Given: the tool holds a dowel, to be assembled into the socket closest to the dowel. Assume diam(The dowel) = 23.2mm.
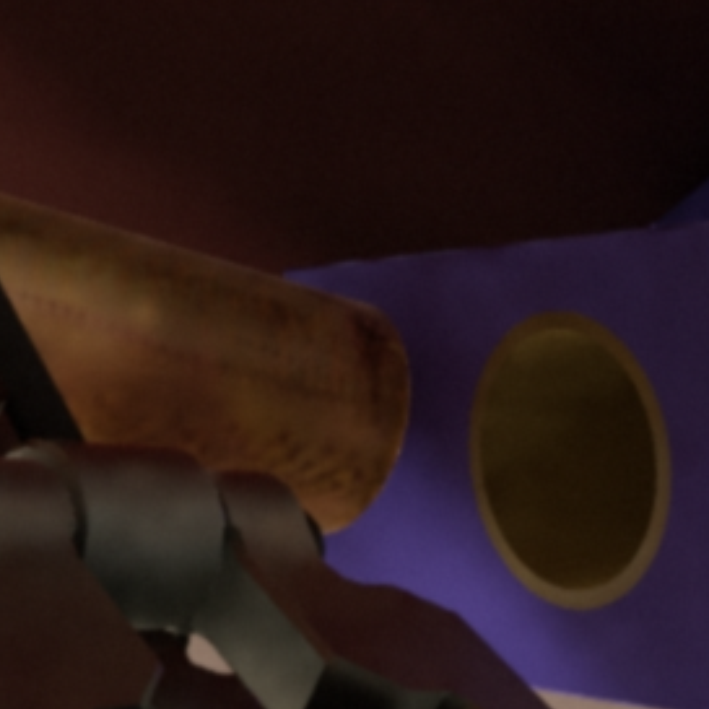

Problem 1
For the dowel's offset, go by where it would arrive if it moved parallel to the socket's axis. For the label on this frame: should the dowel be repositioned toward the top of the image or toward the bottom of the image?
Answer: Bottom

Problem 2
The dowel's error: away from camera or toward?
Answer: Away from the camera.

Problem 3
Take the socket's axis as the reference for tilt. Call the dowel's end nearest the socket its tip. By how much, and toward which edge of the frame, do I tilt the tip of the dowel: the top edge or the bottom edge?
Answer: 16° toward the top edge

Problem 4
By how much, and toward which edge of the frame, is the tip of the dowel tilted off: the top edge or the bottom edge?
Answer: 16° toward the bottom edge

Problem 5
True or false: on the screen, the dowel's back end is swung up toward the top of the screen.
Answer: True
